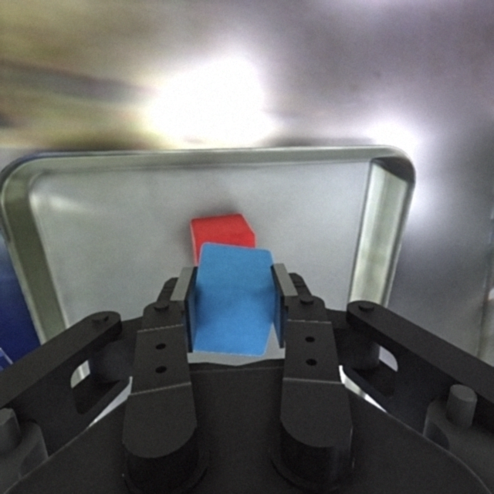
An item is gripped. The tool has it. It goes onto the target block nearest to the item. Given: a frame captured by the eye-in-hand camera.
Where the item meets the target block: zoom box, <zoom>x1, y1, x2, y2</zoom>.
<zoom>100, 130, 300, 330</zoom>
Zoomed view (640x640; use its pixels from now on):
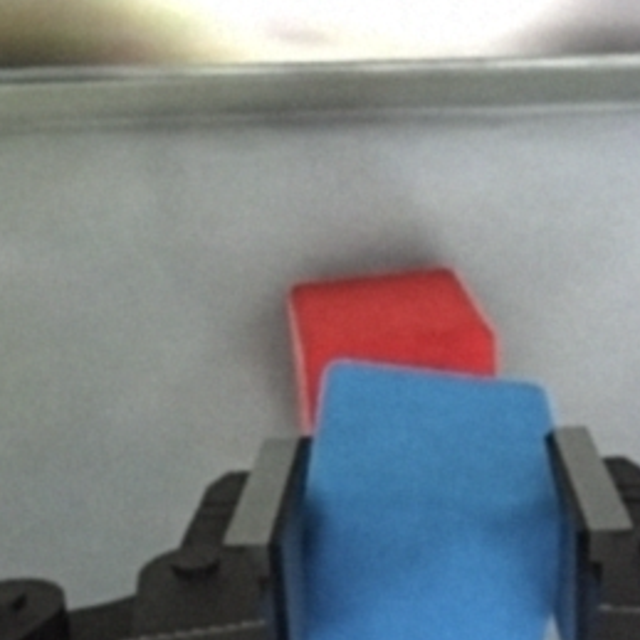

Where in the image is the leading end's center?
(421, 470)

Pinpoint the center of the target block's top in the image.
(408, 437)

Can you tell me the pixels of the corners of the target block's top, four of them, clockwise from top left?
(307, 356), (496, 333), (498, 508), (325, 535)

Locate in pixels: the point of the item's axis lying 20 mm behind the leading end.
(423, 546)

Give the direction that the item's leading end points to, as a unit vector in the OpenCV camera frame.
[-0.05, -0.47, 0.88]

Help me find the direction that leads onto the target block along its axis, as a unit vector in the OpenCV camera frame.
[-0.24, -0.43, 0.87]

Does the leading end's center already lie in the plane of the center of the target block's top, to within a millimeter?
No

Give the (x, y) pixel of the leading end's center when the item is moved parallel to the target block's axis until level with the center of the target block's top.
(388, 385)

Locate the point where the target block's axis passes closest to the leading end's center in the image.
(443, 527)

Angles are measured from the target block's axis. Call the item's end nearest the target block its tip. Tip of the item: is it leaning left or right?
Right.

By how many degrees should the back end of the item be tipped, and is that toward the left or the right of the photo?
11°, toward the right.

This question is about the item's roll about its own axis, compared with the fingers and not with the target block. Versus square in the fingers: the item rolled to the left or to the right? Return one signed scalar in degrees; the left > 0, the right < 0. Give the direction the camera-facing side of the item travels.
-10

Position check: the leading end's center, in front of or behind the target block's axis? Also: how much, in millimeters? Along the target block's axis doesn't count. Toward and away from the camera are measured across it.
12 mm in front

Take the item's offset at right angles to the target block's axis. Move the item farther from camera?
Yes

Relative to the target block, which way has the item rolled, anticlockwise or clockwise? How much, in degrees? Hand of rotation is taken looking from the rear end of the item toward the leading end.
11 deg clockwise

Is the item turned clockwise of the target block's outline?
Yes.
